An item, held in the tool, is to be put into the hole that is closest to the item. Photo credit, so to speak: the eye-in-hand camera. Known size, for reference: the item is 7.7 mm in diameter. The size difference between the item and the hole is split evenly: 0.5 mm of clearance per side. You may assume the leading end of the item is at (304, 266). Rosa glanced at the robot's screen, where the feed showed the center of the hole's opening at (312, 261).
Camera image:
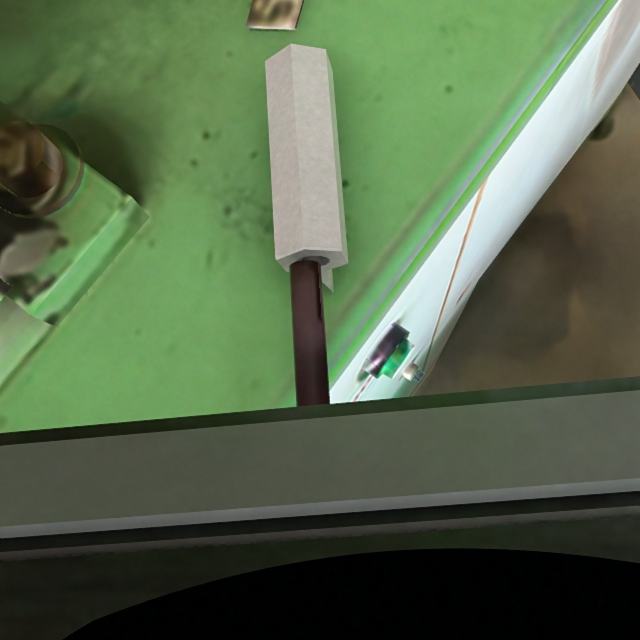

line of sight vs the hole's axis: 70 degrees
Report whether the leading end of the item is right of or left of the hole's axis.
left
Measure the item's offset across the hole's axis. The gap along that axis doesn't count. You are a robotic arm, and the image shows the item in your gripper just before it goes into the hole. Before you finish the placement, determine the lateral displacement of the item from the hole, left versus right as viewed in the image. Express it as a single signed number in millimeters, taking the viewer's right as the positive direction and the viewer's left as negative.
-1.9 mm
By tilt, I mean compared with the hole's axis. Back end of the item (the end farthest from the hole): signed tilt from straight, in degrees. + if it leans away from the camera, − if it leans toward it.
-4°
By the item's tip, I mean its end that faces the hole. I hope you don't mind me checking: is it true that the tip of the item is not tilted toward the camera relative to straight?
Yes
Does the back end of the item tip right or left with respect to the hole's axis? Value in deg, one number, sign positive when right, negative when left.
0
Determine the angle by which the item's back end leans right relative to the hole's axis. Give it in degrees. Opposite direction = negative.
0
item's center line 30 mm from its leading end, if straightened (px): (312, 391)
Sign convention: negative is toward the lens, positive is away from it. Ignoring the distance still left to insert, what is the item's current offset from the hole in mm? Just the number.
-3.6
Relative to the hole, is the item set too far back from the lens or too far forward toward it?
Too far forward toward the lens, 3.6 mm.
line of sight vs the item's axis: 67 degrees
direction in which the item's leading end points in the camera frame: [-0.06, -0.95, 0.31]
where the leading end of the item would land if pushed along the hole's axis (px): (304, 257)
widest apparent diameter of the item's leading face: 32 px
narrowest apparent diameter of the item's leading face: 12 px
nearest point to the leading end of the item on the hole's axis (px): (313, 270)
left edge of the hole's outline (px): (295, 262)
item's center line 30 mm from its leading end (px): (312, 389)
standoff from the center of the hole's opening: 2.3 mm
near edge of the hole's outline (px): (312, 255)
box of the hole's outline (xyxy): [295, 255, 329, 267]
